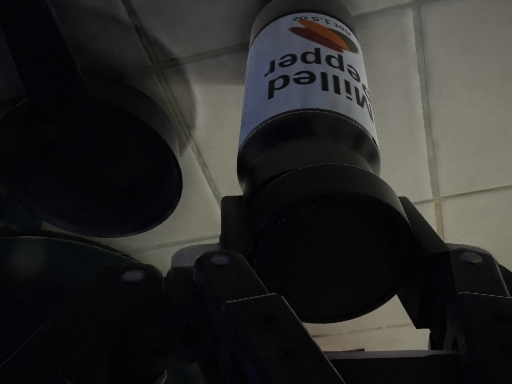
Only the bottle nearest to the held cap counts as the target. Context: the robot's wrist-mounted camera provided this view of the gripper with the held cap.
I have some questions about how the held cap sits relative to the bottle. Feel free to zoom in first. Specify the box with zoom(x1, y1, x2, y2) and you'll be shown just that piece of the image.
zoom(210, 30, 510, 330)
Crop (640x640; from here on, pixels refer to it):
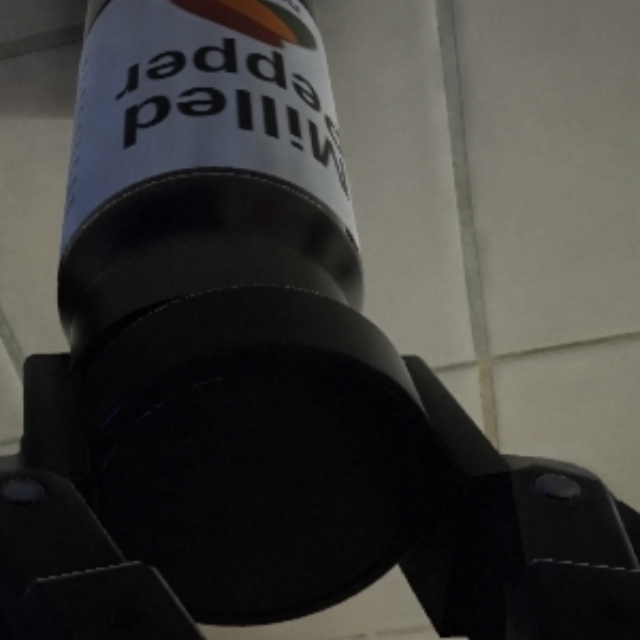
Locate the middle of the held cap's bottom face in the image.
(240, 430)
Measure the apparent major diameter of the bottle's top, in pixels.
298 px
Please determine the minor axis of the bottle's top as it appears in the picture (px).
206 px
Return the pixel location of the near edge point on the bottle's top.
(206, 292)
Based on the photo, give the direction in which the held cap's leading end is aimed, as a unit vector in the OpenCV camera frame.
[-0.05, -0.57, 0.82]
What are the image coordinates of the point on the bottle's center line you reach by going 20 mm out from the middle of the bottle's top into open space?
(216, 523)
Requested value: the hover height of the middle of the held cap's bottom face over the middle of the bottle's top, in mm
7 mm
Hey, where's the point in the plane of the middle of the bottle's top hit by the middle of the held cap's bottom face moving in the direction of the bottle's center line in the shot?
(238, 393)
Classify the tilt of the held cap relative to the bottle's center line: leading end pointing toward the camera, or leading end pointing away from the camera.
Away
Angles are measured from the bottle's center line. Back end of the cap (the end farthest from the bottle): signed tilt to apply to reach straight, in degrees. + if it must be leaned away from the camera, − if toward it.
8°
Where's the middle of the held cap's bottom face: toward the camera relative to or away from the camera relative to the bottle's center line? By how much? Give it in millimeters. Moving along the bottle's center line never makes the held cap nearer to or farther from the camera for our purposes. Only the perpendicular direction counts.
Toward, 2 mm
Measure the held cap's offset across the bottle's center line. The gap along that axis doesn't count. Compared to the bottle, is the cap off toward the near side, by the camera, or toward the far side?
Toward the near side, 2 mm.
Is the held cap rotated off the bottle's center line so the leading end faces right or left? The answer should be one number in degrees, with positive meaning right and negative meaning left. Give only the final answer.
-6
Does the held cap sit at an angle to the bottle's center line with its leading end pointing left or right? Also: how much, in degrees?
Left, 6°
